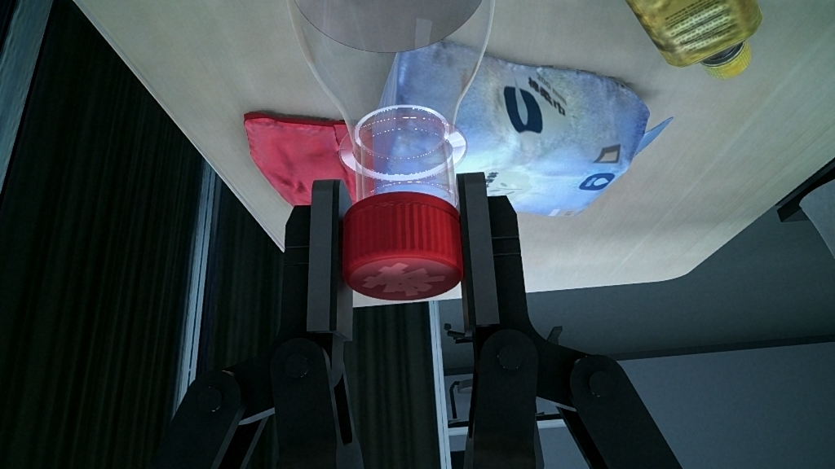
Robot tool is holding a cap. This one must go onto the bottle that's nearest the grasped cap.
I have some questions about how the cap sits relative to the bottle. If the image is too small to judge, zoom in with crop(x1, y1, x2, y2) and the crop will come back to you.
crop(280, 180, 480, 380)
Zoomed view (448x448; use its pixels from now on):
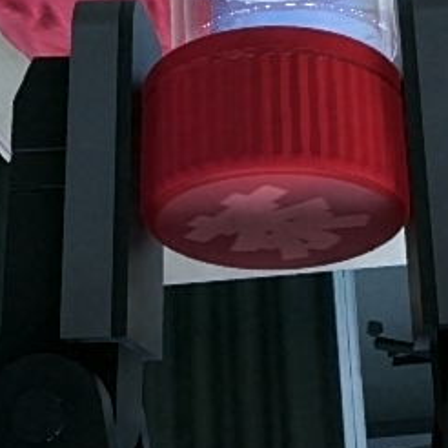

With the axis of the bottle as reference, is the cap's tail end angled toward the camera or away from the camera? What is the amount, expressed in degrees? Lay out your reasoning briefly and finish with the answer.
If it were straight, the cap would be seen about 66° from end-on
It's seen about 61° from end-on
Its tail end leans 66 - 61 = 5° toward the camera, so its leading end points away from the camera
Answer: Toward, 5°

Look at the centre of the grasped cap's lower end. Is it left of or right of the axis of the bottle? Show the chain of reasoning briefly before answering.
Leading end at (273, 94), bottle at (286, 58)
Gap along the axis ≈ 2.3 mm
Pushed straight on, it lands at (272, 75)
Its miss has a component of 14.9 px left
Scale that way ≈ 8.94 px/mm
Offset = 14.9 / 8.94 = 1.7 mm
Answer: Left

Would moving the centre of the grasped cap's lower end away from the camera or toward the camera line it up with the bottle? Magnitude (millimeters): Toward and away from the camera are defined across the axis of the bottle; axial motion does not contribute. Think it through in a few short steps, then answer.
Leading end at (273, 94), bottle at (286, 58)
Gap along the axis ≈ 2.3 mm
Pushed straight on, it lands at (272, 75)
Its miss has a component of 16.4 px away from the camera
Scale that way ≈ 3.85 px/mm
Offset = 16.4 / 3.85 = 4.3 mm
Answer: Toward, 4.3 mm

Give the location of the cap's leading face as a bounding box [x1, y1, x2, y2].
[142, 24, 403, 152]

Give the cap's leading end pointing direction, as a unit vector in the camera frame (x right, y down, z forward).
[-0.03, -0.88, 0.47]

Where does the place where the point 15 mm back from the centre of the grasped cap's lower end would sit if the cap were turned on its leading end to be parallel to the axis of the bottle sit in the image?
(281, 220)
